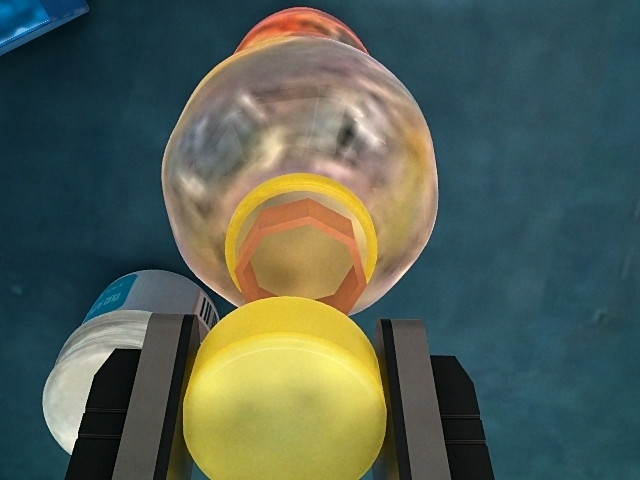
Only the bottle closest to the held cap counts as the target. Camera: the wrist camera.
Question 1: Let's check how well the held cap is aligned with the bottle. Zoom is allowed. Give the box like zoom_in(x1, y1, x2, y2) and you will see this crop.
zoom_in(70, 110, 440, 480)
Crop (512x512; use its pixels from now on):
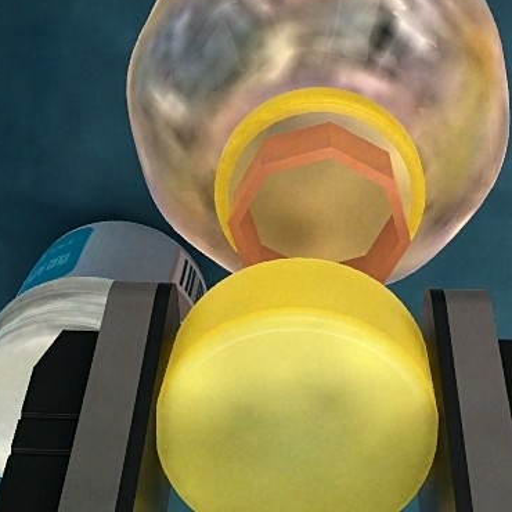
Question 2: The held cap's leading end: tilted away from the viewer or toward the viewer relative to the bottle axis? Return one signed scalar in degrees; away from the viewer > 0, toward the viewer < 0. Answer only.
1
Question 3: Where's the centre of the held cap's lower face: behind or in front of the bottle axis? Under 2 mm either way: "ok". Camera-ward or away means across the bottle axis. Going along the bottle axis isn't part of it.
behind
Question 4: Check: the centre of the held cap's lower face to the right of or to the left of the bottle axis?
left
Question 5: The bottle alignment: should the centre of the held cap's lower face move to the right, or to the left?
right
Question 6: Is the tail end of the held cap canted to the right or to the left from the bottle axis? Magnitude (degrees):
1° left
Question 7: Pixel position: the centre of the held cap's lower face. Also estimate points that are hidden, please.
(300, 367)
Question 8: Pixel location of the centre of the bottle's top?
(320, 232)
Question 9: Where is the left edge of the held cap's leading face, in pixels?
(172, 365)
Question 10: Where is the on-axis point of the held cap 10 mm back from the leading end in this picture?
(297, 419)
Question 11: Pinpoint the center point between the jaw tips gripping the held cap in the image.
(298, 377)
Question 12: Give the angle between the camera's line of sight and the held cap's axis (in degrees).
33
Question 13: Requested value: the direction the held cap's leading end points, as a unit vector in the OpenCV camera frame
[-0.01, -0.37, 0.93]
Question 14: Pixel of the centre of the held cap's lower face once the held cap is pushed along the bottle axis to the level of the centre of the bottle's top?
(303, 285)
